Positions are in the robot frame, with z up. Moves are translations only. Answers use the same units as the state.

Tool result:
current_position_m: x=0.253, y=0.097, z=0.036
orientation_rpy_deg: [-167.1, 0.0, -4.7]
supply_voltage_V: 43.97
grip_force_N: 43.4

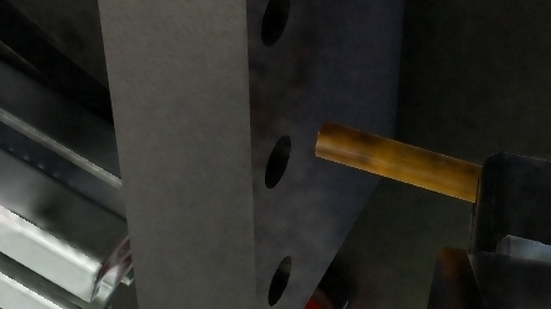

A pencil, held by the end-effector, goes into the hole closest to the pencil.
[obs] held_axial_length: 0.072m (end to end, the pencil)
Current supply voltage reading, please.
43.97 V
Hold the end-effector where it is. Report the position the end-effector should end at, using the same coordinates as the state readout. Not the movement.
x=0.253, y=0.097, z=0.036
